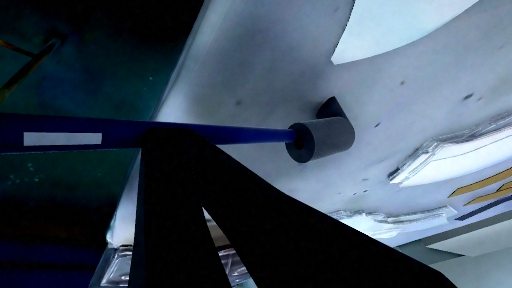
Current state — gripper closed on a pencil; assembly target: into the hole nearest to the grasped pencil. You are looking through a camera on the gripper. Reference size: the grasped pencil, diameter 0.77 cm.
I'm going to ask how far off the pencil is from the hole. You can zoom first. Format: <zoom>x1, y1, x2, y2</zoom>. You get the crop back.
<zoom>220, 100, 320, 200</zoom>
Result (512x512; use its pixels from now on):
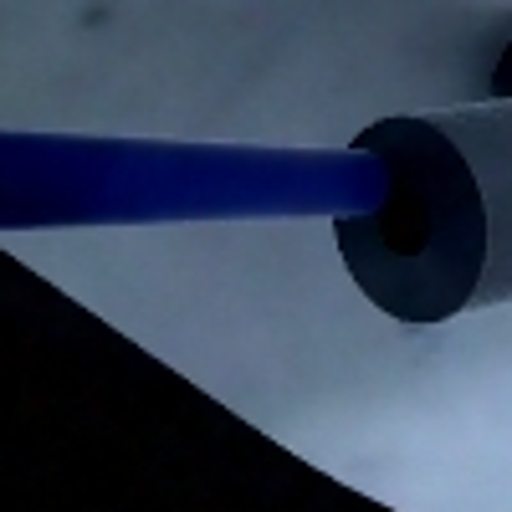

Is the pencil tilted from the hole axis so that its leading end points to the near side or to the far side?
Far side

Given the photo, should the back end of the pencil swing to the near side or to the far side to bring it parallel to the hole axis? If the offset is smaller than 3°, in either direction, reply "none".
Far side

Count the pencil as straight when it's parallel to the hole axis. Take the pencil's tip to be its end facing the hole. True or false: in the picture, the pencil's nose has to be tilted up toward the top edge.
True

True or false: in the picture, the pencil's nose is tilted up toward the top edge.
False
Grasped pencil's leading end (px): [367, 182]
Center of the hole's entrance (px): [403, 221]
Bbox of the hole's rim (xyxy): [377, 185, 430, 256]
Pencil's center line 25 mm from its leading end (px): [241, 181]
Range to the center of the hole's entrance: 13.2 cm
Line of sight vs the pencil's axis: 29°
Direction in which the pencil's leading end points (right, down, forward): [0.62, -0.03, 0.79]
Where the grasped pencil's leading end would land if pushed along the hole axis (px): [398, 177]
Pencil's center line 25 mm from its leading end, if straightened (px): [190, 215]
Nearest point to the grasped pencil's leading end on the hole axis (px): [373, 227]
